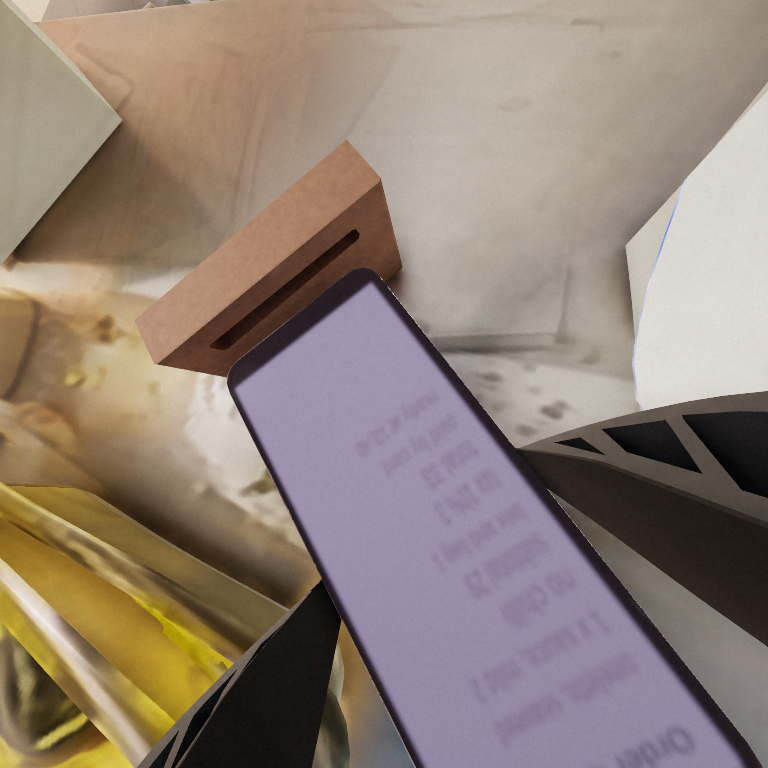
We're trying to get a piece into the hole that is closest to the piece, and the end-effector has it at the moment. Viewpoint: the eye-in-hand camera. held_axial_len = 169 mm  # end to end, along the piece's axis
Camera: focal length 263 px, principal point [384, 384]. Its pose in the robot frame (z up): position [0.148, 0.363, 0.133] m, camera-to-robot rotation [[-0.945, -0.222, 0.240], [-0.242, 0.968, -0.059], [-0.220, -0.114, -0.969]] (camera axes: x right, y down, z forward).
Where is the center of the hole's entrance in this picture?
[285, 293]
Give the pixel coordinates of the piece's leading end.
[293, 320]
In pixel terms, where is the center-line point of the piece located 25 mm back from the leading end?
[324, 369]
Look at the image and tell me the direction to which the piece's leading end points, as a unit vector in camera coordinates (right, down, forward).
[-0.55, -0.80, 0.26]
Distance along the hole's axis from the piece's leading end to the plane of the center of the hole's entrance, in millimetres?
12 mm
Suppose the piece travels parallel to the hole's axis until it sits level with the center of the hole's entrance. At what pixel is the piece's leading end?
[279, 297]
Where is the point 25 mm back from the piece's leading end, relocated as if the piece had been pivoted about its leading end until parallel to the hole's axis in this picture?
[325, 369]
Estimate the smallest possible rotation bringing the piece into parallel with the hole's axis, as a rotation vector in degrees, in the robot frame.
[-1, -2, 0]
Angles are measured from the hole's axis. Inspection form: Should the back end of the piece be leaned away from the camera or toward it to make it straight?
The back end should be leaned 2° away from the camera.
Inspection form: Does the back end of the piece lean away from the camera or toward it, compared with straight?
The back end leans 2° toward the camera.
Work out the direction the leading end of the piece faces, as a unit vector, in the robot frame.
[0.76, -0.65, -0.04]
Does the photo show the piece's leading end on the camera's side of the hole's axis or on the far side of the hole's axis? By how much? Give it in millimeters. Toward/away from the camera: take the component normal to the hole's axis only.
0 mm
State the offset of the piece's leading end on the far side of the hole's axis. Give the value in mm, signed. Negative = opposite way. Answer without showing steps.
0
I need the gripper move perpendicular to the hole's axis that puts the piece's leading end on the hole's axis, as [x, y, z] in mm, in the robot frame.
[-2.0, -2.3, -0.5]
